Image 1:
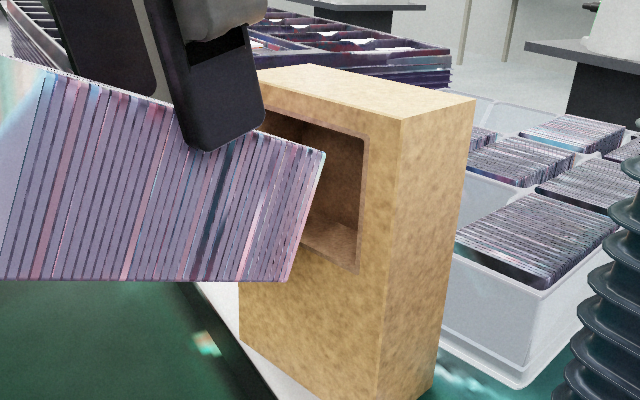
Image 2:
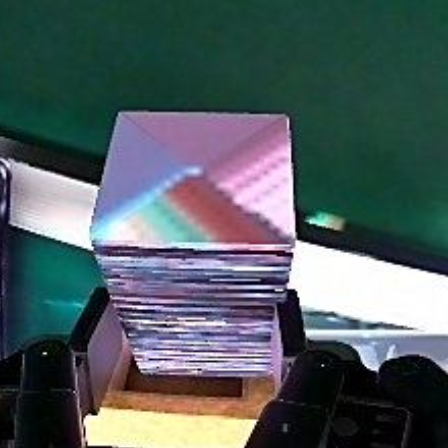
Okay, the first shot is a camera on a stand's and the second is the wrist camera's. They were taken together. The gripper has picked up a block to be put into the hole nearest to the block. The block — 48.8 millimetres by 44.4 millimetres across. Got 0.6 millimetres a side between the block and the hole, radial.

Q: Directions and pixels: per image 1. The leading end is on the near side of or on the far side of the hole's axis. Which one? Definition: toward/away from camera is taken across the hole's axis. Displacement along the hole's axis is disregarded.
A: Far side

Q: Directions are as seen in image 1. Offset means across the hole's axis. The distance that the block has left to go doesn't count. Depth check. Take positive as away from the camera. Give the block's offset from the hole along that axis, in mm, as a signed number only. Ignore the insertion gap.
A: +11.8

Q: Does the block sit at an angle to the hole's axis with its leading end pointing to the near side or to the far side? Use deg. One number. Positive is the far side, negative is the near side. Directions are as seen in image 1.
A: 11

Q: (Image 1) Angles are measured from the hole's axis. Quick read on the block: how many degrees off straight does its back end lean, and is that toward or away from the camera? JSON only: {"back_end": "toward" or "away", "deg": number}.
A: {"back_end": "toward", "deg": 11}

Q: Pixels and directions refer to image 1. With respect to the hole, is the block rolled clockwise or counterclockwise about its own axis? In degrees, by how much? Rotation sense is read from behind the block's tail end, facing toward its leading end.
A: Counterclockwise, 1 degree
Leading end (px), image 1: (258,197)
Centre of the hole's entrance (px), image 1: (305,185)
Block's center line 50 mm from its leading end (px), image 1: (130,175)
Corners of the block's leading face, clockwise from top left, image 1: (232,122), (327,153), (286,283), (200,234)
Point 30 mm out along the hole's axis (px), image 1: (236,208)
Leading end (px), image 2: (207,322)
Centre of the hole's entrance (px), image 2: (180,352)
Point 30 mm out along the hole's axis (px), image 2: (176,293)
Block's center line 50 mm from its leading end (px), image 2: (202,252)
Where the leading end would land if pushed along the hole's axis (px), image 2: (208,345)
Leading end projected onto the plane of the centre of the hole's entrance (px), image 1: (283,188)
